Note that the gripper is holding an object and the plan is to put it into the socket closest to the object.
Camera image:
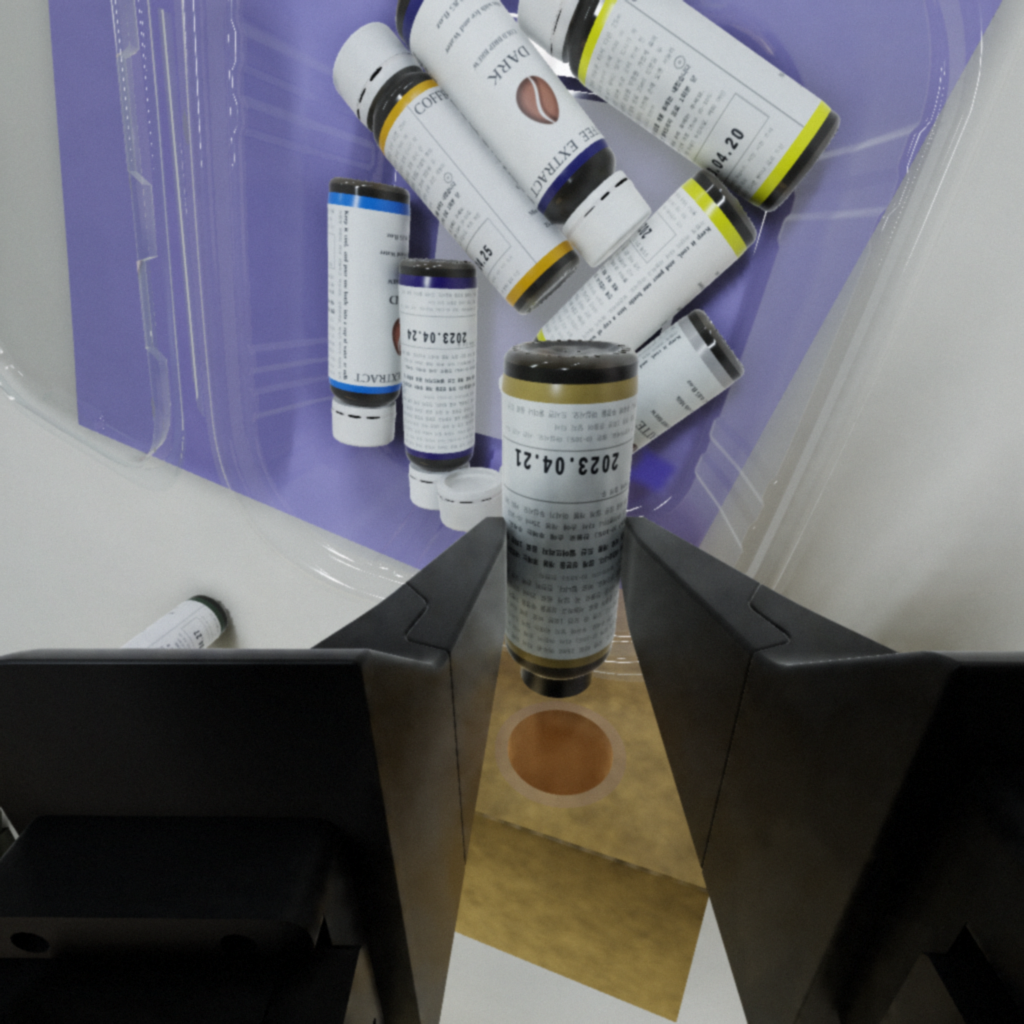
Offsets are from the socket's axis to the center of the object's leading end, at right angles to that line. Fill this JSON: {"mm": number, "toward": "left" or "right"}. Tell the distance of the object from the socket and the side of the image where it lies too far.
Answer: {"mm": 1.9, "toward": "left"}

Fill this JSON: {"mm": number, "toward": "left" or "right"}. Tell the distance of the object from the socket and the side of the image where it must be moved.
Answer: {"mm": 1.9, "toward": "right"}

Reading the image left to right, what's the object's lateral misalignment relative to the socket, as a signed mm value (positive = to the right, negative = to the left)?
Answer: -1.9 mm

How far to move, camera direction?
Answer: 6.3 mm away from the camera.
